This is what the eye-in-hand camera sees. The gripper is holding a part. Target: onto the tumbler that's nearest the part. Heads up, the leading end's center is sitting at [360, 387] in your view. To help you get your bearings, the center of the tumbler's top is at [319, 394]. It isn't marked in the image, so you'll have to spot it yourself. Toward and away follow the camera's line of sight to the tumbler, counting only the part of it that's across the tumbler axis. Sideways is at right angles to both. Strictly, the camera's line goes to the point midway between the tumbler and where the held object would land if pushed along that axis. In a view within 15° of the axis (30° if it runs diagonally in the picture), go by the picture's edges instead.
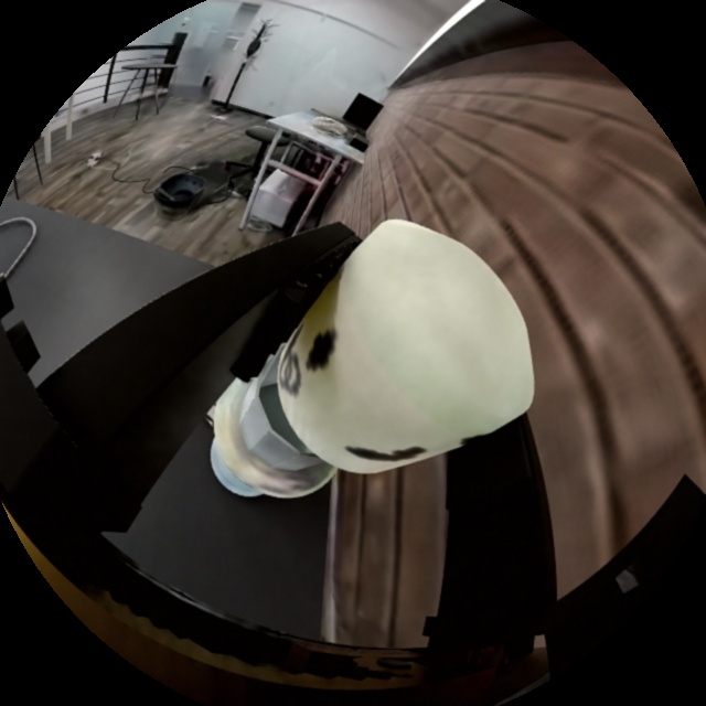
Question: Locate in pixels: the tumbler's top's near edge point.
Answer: [270, 430]
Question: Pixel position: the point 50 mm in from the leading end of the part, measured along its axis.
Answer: [460, 312]
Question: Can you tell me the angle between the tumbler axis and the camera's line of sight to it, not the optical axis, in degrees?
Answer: 32°
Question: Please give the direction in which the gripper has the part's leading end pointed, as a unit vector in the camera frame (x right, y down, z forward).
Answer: [-0.50, 0.48, 0.72]
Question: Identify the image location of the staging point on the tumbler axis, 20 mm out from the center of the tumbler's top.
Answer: [340, 376]
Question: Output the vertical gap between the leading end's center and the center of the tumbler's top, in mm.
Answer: 23.1 mm
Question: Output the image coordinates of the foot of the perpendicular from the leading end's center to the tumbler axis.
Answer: [344, 373]
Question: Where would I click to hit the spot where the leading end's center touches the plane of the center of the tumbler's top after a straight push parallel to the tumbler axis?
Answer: [333, 406]
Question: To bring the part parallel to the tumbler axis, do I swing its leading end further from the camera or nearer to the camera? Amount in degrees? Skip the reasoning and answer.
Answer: 0°
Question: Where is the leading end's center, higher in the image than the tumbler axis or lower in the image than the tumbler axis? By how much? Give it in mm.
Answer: lower, 8.3 mm
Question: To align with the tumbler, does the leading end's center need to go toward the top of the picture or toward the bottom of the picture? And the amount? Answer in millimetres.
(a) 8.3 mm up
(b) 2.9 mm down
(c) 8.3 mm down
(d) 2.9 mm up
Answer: a
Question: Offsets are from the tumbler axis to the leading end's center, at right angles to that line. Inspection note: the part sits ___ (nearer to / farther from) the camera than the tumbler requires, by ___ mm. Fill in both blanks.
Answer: Farther from, 2.0 mm
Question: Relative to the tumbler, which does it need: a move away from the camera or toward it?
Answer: toward
